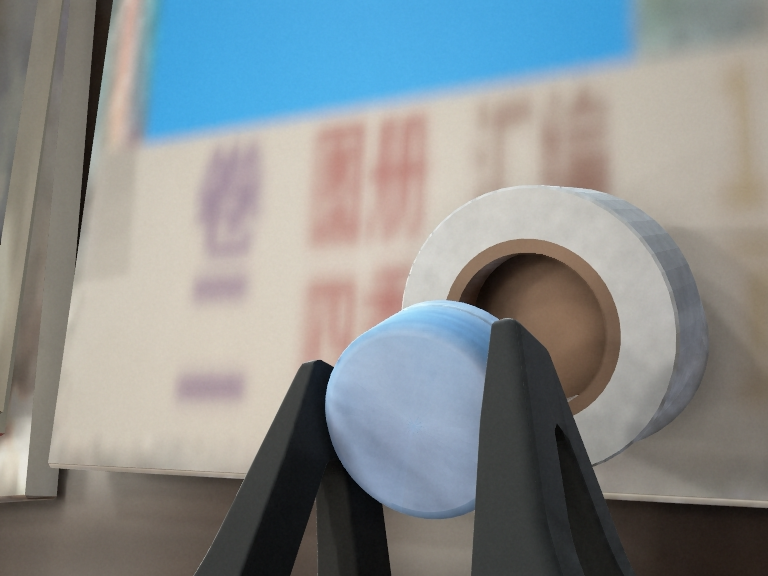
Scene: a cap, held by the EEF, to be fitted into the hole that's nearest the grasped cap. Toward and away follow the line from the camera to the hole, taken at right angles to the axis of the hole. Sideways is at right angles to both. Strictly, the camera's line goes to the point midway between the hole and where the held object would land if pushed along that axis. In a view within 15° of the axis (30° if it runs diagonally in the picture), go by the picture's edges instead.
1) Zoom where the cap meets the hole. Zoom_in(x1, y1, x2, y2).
zoom_in(200, 136, 640, 576)
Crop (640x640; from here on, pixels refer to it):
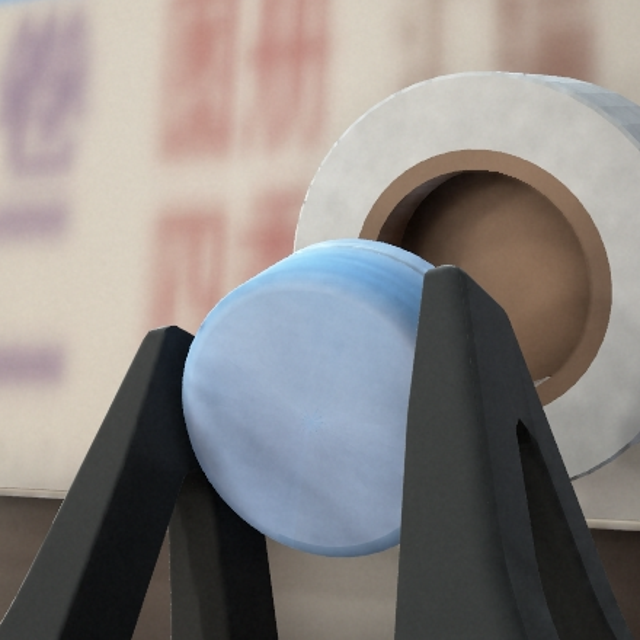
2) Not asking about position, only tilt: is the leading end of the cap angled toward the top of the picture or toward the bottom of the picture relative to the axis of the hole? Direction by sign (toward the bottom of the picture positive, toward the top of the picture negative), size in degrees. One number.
-9
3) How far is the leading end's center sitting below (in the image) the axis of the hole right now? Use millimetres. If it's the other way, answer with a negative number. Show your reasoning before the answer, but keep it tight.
Leading end at (363, 371), hole at (474, 284)
Gap along the axis ≈ 34.1 mm
Pushed straight in, it lands at (472, 321)
Its miss has a component of 32.9 px toward the bottom of the picture
Scale that way ≈ 7.37 px/mm
Offset = 32.9 / 7.37 = 4.5 mm
So: 4.5
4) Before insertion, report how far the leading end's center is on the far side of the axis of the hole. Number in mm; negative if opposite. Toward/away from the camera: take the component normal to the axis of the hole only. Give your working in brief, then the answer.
Leading end at (363, 371), hole at (474, 284)
Gap along the axis ≈ 34.1 mm
Pushed straight in, it lands at (472, 321)
Its miss has a component of 16.9 px to the far side
Scale that way ≈ 6.81 px/mm
Offset = 16.9 / 6.81 = 2.5 mm
So: 2.5
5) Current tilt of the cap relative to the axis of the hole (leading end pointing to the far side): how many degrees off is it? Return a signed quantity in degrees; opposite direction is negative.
3
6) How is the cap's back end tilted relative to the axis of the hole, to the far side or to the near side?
near side
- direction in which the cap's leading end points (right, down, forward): [0.41, -0.20, 0.89]
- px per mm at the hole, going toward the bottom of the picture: 7.4
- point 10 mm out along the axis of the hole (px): (447, 295)
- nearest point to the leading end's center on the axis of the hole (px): (365, 326)
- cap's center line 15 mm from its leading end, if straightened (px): (298, 400)
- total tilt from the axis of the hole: 9°
